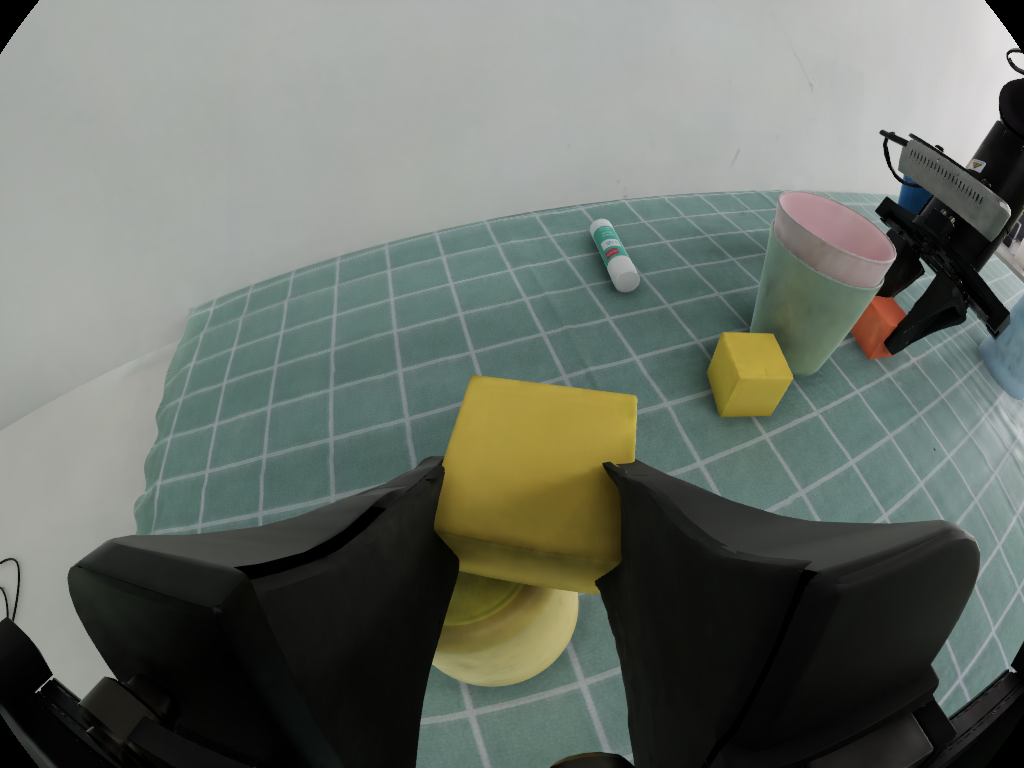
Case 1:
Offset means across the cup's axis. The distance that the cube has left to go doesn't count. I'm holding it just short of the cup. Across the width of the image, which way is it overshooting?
To the right.
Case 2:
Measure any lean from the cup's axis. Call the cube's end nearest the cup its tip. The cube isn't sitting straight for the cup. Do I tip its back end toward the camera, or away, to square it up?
Away
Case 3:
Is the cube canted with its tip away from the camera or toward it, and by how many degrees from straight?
Tip away from the camera, 3°
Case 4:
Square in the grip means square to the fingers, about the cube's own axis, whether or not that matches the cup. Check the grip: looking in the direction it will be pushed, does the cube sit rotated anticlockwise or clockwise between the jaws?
It sits rotated clockwise between the jaws.
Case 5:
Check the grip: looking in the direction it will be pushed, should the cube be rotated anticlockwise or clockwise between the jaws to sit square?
It should be rotated anticlockwise between the jaws.
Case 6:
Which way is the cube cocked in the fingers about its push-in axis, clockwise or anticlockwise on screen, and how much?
clockwise, 11°
